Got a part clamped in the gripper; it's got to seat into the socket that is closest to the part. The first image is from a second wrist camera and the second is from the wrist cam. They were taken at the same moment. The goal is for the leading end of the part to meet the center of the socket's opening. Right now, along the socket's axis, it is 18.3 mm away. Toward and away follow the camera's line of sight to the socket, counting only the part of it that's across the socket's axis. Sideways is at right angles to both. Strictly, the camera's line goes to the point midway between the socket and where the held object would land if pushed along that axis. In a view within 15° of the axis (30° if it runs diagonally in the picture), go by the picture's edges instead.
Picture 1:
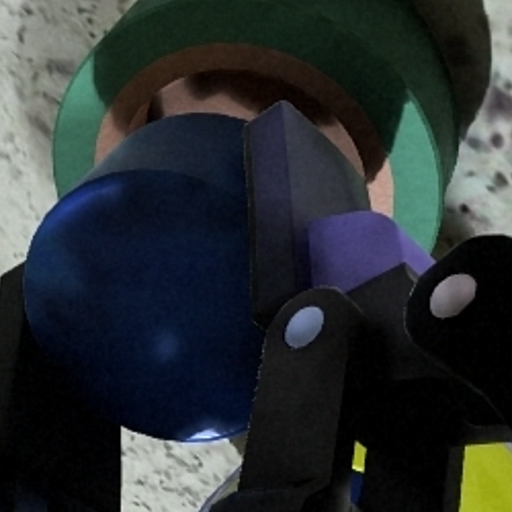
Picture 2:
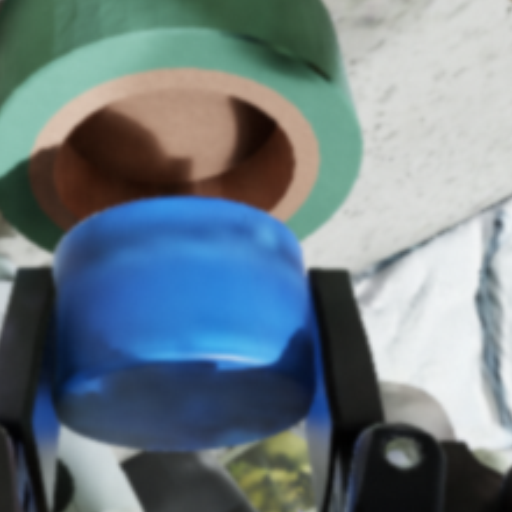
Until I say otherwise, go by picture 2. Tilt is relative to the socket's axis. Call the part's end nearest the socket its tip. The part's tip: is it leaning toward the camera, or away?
toward
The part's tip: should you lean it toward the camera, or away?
away
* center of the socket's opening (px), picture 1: (240,188)
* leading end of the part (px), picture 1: (216,238)
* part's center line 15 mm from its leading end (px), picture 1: (187,279)
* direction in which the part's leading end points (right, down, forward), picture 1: [0.27, -0.40, 0.88]
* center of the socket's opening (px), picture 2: (174,175)
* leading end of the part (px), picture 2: (177,261)
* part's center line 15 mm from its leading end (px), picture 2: (181,343)
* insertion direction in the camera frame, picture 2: [-0.01, -0.87, 0.49]
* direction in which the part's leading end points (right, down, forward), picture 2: [0.00, -0.91, 0.41]
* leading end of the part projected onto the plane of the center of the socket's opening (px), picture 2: (171,176)
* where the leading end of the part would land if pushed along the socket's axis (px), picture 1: (241,185)
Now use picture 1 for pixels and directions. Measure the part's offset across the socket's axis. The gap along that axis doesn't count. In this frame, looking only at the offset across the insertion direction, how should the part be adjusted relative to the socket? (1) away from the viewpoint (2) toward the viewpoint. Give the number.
1
